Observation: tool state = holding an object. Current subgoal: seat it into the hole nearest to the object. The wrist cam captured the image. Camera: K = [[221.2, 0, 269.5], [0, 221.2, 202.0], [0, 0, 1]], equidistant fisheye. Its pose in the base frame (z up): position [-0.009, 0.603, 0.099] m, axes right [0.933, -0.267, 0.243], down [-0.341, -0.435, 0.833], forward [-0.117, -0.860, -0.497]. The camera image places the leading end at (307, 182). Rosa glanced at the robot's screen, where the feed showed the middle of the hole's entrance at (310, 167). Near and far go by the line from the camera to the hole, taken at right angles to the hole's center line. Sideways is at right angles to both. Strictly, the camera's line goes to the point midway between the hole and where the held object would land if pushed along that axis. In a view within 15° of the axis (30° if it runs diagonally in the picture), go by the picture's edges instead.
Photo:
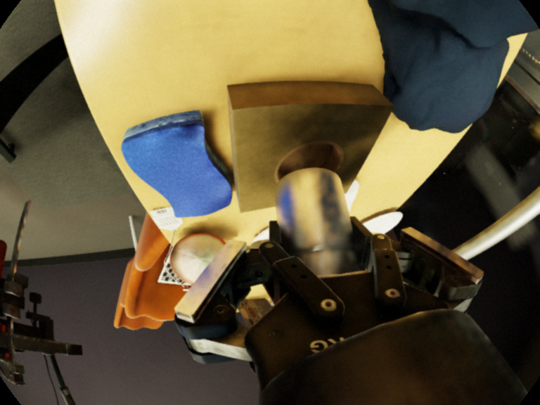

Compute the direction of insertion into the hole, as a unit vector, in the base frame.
[0.00, 0.00, -1.00]
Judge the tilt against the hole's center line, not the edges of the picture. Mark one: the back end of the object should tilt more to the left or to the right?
right
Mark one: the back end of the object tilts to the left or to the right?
left
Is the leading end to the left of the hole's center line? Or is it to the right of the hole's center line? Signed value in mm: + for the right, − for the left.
-7
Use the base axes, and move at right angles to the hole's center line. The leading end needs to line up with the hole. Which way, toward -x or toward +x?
+x
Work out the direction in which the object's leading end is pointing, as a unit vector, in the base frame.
[0.19, 0.10, -0.98]
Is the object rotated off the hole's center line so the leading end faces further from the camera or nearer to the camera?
Nearer
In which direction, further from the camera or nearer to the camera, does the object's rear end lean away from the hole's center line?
Further
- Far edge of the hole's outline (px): (316, 183)
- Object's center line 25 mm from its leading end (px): (311, 211)
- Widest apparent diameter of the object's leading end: 60 px
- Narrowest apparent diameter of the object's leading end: 27 px
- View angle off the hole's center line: 55 degrees
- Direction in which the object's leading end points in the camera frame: [-0.08, -0.92, 0.38]
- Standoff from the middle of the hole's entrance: 12 mm
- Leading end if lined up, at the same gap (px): (315, 179)
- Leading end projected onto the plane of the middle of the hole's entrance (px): (302, 170)
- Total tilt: 13 degrees
